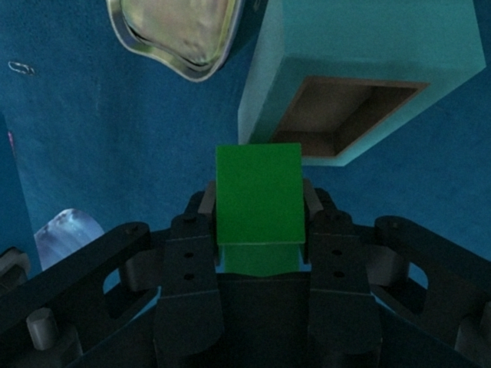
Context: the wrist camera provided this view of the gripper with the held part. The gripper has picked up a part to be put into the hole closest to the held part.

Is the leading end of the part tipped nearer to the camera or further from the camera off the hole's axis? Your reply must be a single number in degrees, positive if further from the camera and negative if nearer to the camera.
-5
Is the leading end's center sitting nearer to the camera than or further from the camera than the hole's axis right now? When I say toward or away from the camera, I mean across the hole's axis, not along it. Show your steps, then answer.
Leading end at x=258, y=162, hole at x=325, y=128
Gap along the axis ≈ 5.4 mm
Pushed straight in, it lands at x=258, y=151
Its miss has a component of 17.7 px further from the camera
Scale that way ≈ 0.84 px/mm
Offset = 17.7 / 0.84 = 21.1 mm
Final answer: Further
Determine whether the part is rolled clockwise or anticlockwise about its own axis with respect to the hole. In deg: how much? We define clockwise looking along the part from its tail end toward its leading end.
10° anticlockwise
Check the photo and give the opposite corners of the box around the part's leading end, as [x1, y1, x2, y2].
[215, 142, 300, 175]
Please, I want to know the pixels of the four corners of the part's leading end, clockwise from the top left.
x=215, y=145, x=300, y=142, x=287, y=174, x=229, y=175
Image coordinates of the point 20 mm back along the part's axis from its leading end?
x=259, y=206
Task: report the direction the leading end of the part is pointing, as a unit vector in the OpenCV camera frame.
[-0.02, -0.99, 0.16]
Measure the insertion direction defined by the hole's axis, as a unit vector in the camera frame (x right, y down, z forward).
[-0.02, -0.97, 0.24]
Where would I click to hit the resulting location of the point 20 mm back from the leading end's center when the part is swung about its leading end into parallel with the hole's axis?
x=259, y=206
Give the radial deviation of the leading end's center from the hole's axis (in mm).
35.1
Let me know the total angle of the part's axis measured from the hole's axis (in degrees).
5
